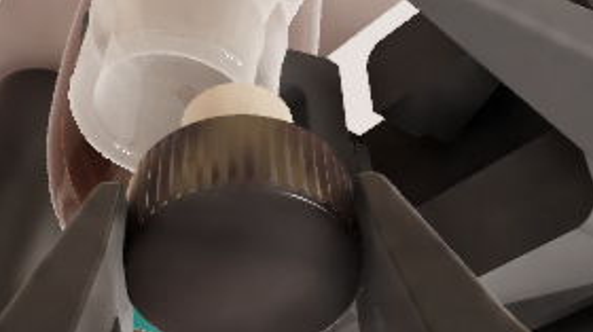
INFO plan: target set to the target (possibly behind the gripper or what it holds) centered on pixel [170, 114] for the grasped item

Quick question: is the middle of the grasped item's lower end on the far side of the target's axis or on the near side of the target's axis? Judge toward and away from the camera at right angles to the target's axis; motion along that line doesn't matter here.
Near side
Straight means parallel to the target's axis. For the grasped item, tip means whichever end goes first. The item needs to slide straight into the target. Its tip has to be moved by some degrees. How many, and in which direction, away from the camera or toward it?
8 degrees, toward the camera.
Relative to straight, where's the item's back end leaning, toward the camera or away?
It's leaning toward the camera.
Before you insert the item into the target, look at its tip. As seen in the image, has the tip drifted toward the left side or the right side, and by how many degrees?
The left side, 6 degrees
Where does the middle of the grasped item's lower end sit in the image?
(236, 123)
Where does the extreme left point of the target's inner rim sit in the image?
(91, 101)
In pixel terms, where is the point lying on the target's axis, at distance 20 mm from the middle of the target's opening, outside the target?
(146, 228)
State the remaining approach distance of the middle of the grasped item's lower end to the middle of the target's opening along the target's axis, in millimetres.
2.7 mm
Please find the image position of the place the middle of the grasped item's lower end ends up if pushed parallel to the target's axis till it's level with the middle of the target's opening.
(238, 109)
